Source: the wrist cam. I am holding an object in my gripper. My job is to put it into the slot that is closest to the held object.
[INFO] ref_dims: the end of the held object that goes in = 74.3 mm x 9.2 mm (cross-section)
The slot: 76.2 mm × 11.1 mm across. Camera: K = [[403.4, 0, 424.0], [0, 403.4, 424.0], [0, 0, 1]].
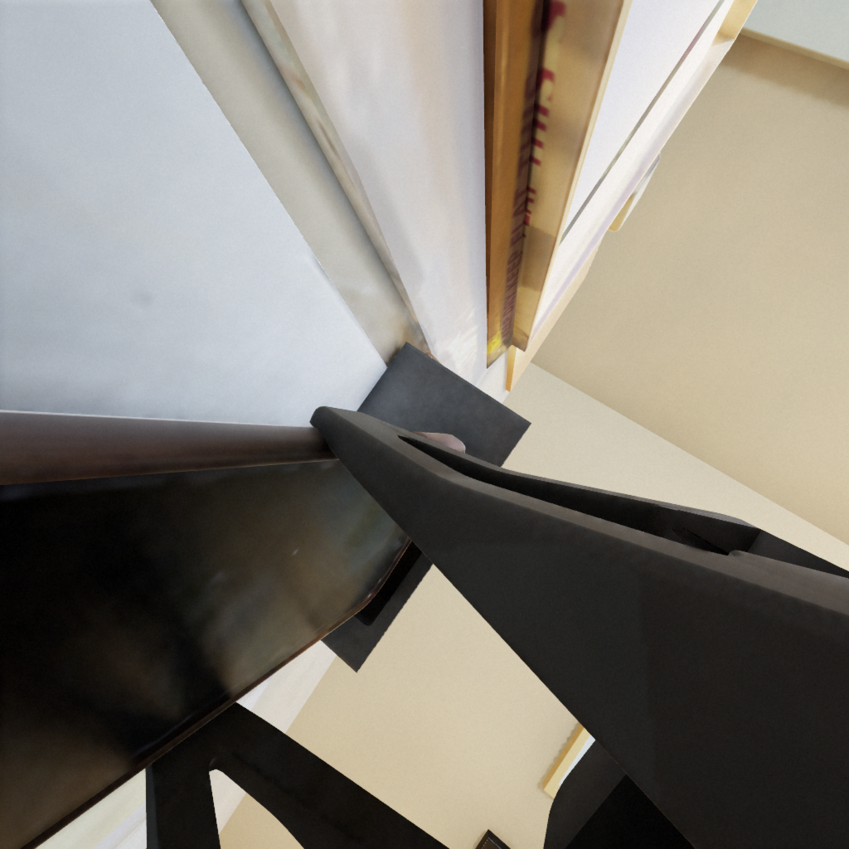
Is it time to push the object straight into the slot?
Not yet. Tilt the object's tail end 13° right and 6° up in the image, pivoting on its leading end. Move the object 7.4 mm down in the image. Then slide it straight in.
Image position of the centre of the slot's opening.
[414, 538]
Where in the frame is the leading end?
[412, 519]
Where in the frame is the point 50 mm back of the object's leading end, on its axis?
[334, 554]
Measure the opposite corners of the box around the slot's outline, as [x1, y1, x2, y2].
[354, 453, 476, 625]
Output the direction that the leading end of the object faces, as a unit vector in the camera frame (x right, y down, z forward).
[0.38, 0.04, 0.92]
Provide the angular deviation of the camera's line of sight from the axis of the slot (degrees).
13°
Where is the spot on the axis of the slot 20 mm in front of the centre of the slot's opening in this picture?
[404, 545]
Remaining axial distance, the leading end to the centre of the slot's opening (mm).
Can't tell exactly when looking along the axis: about 0 to 18 mm. A side view would help.
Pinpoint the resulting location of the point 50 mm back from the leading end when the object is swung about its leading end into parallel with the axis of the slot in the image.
[375, 536]
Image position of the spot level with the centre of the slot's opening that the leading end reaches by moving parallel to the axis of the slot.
[416, 518]
